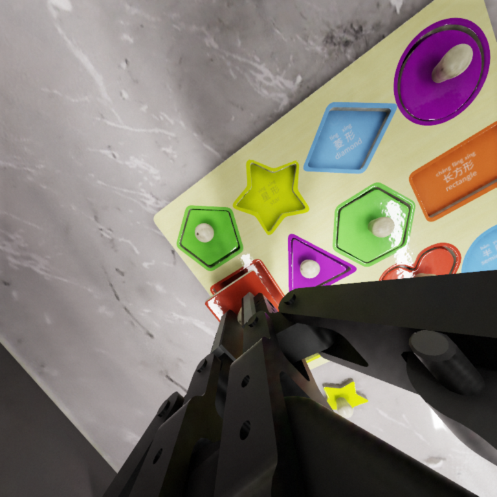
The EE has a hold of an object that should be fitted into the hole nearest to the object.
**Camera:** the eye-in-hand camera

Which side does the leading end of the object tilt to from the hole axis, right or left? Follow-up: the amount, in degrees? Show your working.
Leading end at [244, 306]
10 mm back along its center line: [246, 313]
If it were straight, that would be at [243, 314]
The difference has a component of 2.4 px right
At about 1.48 px/mm, that's 2.4 / 1.48 = 1.6 mm
Its rear end leans asin(1.6 / 10) = 9° that way, so its leading end points left
Final answer: 9° left

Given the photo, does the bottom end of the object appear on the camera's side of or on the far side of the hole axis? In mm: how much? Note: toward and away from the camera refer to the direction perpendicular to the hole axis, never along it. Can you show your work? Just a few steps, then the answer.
Leading end at [244, 306], hole at [249, 297]
Gap along the axis ≈ 11.0 mm
Pushed straight in, it lands at [245, 298]
Its miss has a component of 1.5 px away from the camera
Scale that way ≈ 1.13 px/mm
Offset = 1.5 / 1.13 = 1.3 mm
Final answer: 1.3 mm to the far side

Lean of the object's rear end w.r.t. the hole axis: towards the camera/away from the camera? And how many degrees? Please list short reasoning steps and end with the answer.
Leading end at [244, 306]
10 mm back along its center line: [246, 313]
If it were straight, that would be at [243, 314]
The difference has a component of 0.7 px towards the camera
At about 1.3 px/mm, that's 0.7 / 1.3 = 0.5 mm
Its rear end leans asin(0.5 / 10) = 3° that way, so its leading end points away from the camera
Final answer: 3° towards
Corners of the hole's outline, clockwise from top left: [211, 288], [258, 260], [288, 305], [242, 329]
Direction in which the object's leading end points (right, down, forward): [-0.11, -0.19, 0.98]
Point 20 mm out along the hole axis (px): [248, 312]
